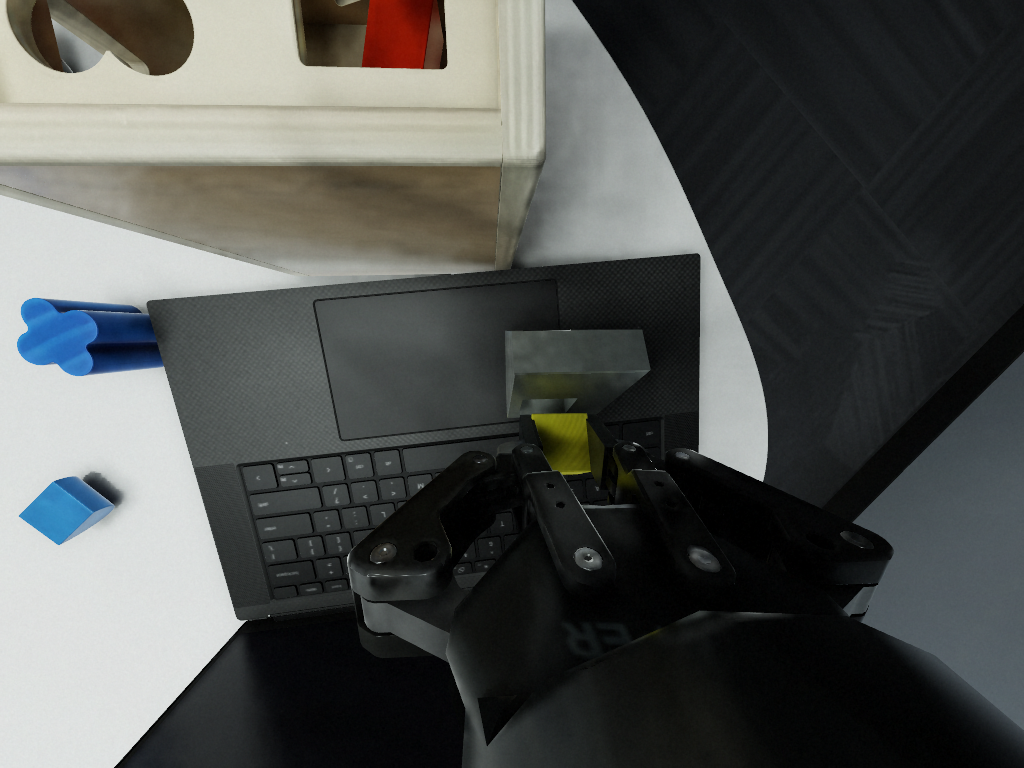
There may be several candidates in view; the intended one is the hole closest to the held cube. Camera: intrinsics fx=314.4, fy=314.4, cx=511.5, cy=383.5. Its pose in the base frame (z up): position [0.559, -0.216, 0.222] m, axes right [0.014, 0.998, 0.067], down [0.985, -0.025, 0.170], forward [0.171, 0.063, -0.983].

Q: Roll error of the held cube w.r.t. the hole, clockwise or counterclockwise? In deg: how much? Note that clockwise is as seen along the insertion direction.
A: Counterclockwise, 0.6°
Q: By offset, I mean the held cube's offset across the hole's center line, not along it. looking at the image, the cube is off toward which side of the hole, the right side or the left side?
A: the right side
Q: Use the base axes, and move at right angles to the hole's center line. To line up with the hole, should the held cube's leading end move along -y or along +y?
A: -y
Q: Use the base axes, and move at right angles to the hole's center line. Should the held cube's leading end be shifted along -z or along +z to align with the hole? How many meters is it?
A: -z, 0.005 m
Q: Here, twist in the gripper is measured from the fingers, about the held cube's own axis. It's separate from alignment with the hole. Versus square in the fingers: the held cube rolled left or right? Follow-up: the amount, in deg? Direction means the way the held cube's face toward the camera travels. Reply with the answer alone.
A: Left, 0.1°
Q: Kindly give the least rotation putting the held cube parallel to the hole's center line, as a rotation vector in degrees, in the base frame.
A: [-1, -2, 1]
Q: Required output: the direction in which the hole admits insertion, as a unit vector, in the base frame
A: [-0.87, 0.00, -0.50]
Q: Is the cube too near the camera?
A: Yes
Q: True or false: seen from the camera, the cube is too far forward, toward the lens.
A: True
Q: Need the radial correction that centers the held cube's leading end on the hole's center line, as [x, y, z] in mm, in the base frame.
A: [2.9, -3.2, -5.1]
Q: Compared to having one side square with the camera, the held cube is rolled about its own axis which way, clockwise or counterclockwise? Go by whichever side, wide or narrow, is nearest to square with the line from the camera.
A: Clockwise
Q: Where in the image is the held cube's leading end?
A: [554, 419]
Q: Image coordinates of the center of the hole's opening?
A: [545, 407]
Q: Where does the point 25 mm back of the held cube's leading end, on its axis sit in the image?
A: [557, 465]
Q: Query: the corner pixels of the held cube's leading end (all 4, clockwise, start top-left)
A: [531, 413], [587, 412], [573, 424], [526, 424]
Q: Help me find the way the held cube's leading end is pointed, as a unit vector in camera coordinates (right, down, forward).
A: [-0.02, -0.95, 0.31]
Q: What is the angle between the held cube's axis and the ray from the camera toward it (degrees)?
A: 78.3°
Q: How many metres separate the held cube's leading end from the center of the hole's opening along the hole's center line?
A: 0.009 m
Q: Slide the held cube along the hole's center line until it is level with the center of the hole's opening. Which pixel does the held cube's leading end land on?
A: [553, 404]
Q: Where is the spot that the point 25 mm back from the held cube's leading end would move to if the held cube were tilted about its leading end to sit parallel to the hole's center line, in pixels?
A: [558, 465]
